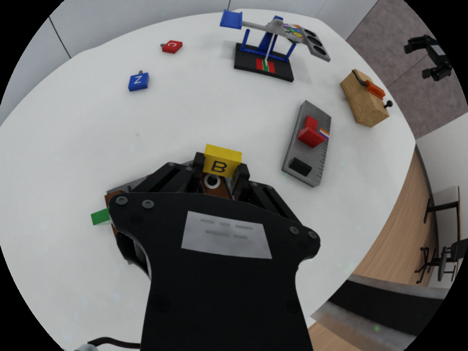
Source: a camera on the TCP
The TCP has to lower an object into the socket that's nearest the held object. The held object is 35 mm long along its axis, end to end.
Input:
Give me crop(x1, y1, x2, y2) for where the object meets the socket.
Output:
crop(160, 130, 260, 230)
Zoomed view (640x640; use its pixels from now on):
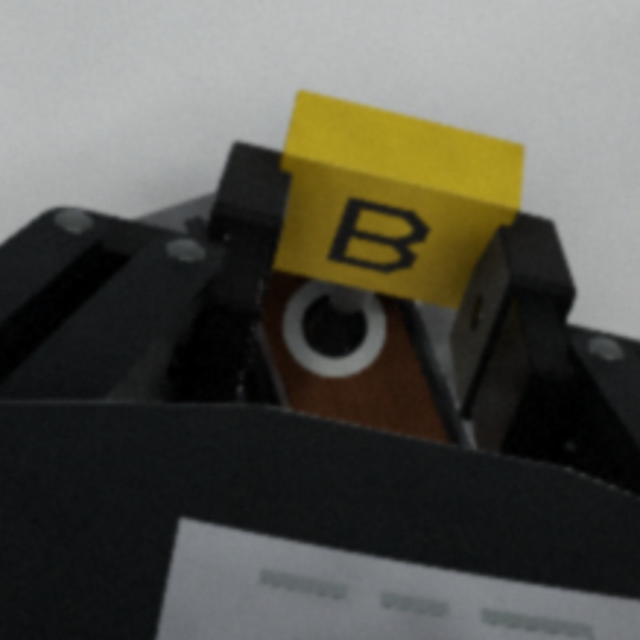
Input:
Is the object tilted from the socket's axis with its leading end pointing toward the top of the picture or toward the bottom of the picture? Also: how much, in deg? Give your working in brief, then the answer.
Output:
Leading end at (346, 299)
30 mm back along its center line: (398, 173)
If it were straight, that would be at (367, 232)
The difference has a component of 64.6 px toward the top of the picture
At about 8.67 px/mm, that's 64.6 / 8.67 = 7.5 mm
Its rear end leans asin(7.5 / 30) = 14° that way, so its leading end points toward the bottom of the picture
Answer: 14° down
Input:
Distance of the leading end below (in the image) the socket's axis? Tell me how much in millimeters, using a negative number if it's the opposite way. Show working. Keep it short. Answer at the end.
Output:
Leading end at (346, 299), socket at (334, 326)
Gap along the axis ≈ 2.1 mm
Pushed straight in, it lands at (345, 302)
Its miss has a component of 23.9 px toward the top of the picture
Scale that way ≈ 7.19 px/mm
Offset = 23.9 / 7.19 = 3.3 mm
Answer: -3.3
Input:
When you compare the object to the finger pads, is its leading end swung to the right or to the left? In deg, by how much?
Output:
1° right
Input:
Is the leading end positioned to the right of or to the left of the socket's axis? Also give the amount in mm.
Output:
1.3 mm right
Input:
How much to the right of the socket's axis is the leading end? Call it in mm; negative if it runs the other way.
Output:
1.3
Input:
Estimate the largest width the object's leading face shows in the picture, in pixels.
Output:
39
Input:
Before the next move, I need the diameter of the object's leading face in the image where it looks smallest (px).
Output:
33
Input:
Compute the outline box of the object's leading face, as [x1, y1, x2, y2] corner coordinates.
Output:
[327, 282, 365, 316]
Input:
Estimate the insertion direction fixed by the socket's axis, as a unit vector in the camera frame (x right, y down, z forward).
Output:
[-0.19, 0.24, 0.95]
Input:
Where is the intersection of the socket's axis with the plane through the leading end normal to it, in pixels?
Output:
(335, 322)
